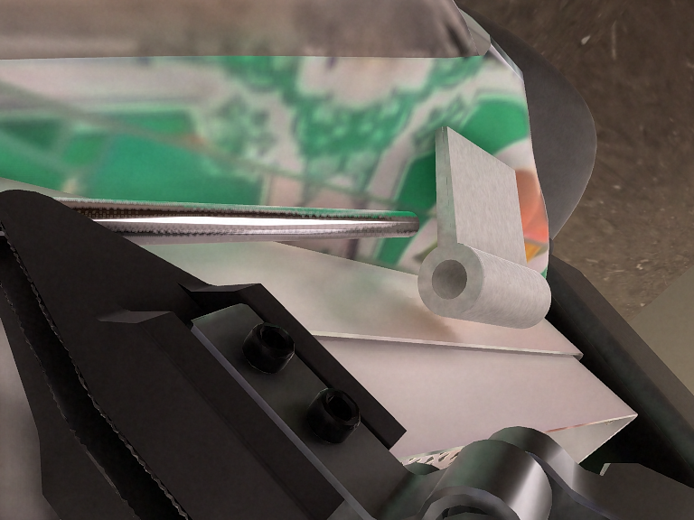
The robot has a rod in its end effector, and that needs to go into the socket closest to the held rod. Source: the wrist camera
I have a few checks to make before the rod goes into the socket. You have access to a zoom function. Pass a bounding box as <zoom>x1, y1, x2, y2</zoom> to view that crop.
<zoom>310, 140, 510, 340</zoom>
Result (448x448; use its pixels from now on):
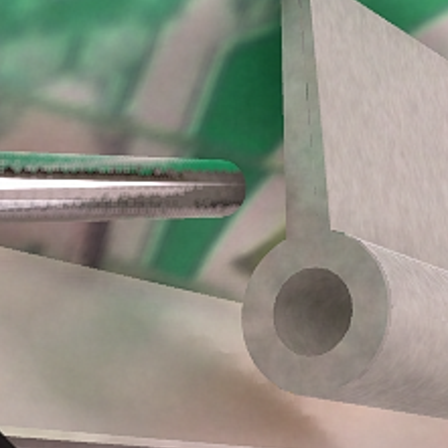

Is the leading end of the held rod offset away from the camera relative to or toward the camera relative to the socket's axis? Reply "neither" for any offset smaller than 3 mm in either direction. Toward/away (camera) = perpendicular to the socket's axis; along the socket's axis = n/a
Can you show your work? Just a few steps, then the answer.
Leading end at x=221, y=188, socket at x=311, y=311
Gap along the axis ≈ 3.6 mm
Pushed straight in, it lands at x=235, y=193
Its miss has a component of 108.7 px away from the camera
Scale that way ≈ 6.44 px/mm
Offset = 108.7 / 6.44 = 16.9 mm
Answer: Away

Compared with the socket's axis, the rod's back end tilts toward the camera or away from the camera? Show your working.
If it were straight, the rod would be seen about 37° from end-on
It's seen about 29° from end-on
Its back end leans 37 - 29 = 8° toward the camera, so its leading end points away from the camera
Answer: Toward

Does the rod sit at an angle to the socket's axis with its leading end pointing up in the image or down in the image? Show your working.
Leading end at x=221, y=188
30 mm back along its center line: x=90, y=188
If it were straight, that would be at x=74, y=135
The difference has a component of 45.8 px down in the image
At about 8.74 px/mm, that's 45.8 / 8.74 = 5.2 mm
Its back end leans asin(5.2 / 30) = 10° that way, so its leading end points up in the image
Answer: Up

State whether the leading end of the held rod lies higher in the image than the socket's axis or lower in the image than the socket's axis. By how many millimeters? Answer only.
Higher, 11.7 mm

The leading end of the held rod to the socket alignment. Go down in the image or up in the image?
Down
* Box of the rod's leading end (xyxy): [196, 160, 246, 216]
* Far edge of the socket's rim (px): x=275, y=299
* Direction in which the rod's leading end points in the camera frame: [0.58, -0.05, 0.81]
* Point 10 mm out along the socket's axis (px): x=269, y=300
